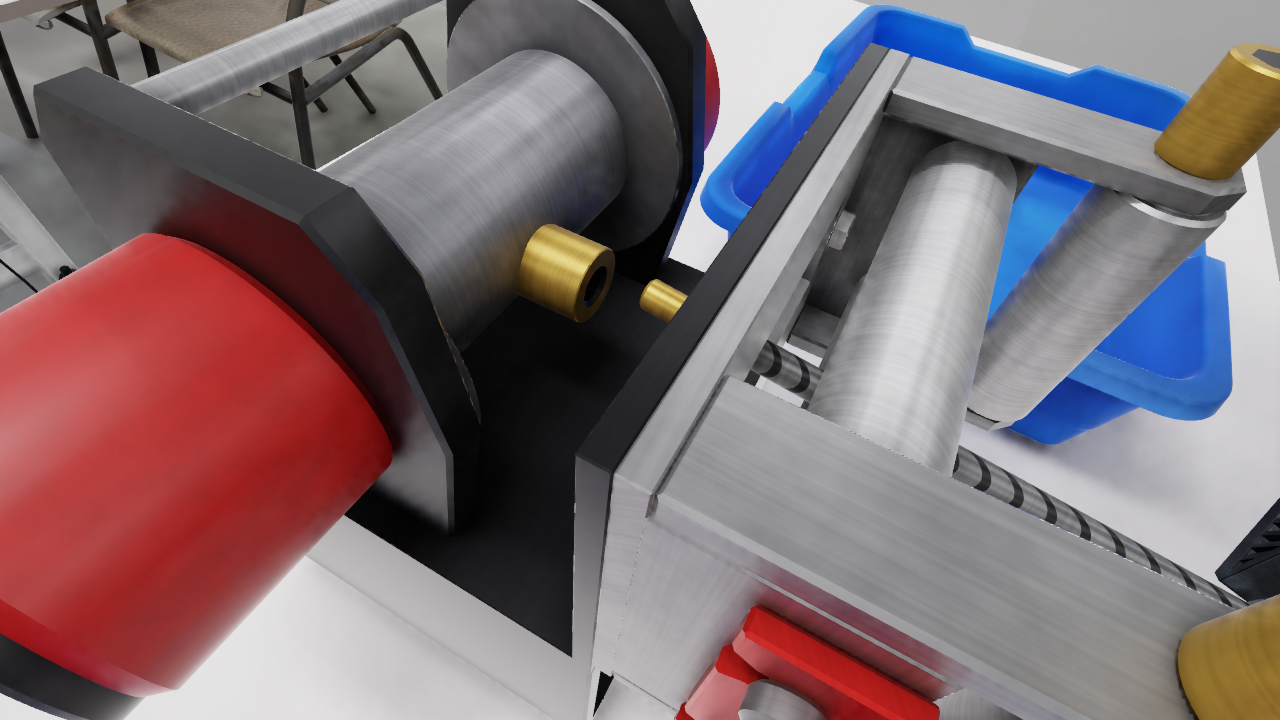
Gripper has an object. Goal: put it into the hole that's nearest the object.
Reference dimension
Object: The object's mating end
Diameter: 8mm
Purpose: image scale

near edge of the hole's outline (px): (589, 283)
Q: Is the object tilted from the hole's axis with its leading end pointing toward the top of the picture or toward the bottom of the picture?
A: up
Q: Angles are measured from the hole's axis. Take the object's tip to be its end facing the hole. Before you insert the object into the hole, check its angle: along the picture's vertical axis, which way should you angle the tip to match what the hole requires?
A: Down
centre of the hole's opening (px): (595, 286)
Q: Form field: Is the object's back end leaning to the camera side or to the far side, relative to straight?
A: The back end leans 2° to the far side.
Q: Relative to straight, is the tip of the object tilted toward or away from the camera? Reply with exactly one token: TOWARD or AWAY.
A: TOWARD
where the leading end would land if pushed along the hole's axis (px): (602, 271)
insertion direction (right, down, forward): [-0.87, -0.43, 0.24]
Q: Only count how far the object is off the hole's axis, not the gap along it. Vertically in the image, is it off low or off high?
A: High
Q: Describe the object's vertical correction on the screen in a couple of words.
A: Move it down
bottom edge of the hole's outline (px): (587, 303)
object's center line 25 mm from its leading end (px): (737, 342)
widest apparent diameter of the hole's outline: 37 px
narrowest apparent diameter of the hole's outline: 13 px
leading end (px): (646, 292)
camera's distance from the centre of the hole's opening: 15.4 cm
